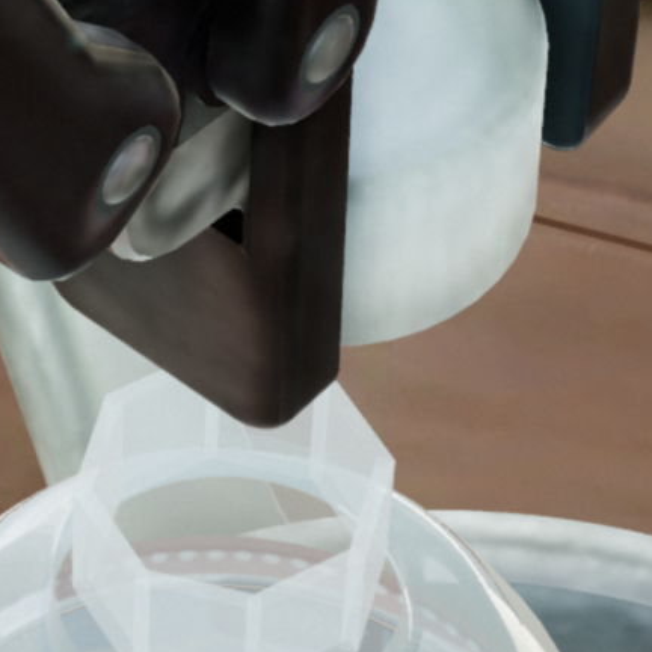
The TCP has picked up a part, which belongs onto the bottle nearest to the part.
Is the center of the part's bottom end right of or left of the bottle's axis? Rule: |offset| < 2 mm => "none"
right
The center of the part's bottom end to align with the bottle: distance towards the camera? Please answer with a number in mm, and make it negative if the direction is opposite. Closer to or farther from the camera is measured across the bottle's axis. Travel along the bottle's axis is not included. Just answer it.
2
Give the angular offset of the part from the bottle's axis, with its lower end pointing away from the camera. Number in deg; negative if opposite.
0
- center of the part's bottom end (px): [325, 180]
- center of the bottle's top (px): [233, 475]
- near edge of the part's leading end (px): [316, 349]
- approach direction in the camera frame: [-0.01, 0.59, 0.81]
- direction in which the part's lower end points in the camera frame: [-0.01, 0.59, 0.81]
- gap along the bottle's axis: 33 mm
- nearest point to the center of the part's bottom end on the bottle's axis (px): [246, 201]
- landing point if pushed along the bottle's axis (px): [306, 455]
